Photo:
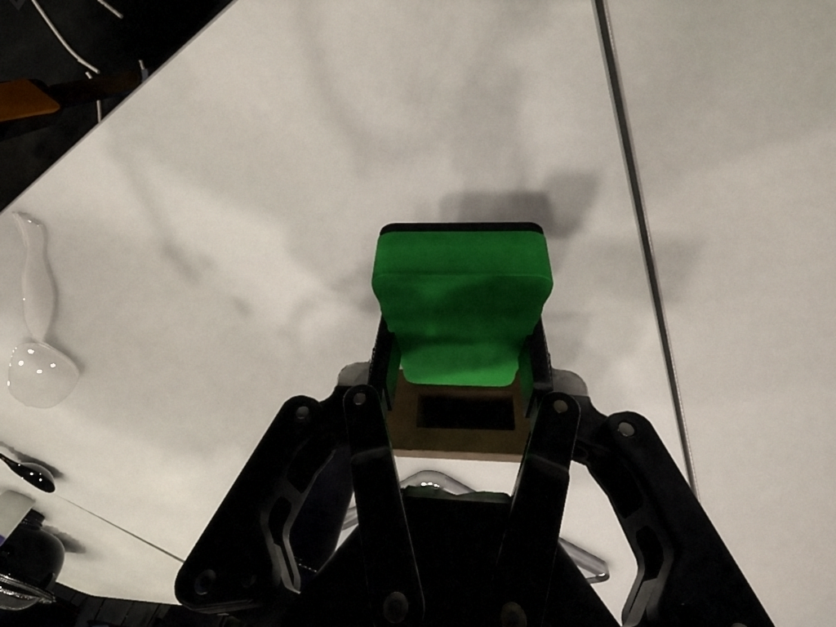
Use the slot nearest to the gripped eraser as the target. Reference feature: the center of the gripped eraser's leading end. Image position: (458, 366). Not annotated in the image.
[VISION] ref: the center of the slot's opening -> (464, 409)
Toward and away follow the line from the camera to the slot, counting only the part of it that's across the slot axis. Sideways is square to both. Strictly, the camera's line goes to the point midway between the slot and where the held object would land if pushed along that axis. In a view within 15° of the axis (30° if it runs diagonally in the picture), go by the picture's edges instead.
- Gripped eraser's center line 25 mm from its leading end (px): (458, 348)
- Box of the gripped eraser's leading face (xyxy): [412, 348, 504, 387]
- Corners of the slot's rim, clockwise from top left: (418, 390), (513, 391), (514, 430), (415, 427)
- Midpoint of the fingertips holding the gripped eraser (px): (458, 318)
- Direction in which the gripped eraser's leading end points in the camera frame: [0.09, 0.48, 0.87]
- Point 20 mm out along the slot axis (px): (458, 400)
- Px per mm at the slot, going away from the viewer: 1.7
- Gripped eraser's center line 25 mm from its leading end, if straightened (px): (450, 350)
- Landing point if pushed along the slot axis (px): (464, 380)
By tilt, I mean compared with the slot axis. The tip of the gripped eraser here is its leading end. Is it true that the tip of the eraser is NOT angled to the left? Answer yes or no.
no
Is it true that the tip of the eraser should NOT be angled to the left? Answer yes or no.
yes
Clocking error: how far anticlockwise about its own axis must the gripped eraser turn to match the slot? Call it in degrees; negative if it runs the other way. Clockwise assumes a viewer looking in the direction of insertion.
-0.6
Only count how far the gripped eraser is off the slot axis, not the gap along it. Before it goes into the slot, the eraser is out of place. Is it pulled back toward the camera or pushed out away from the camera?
Pushed out
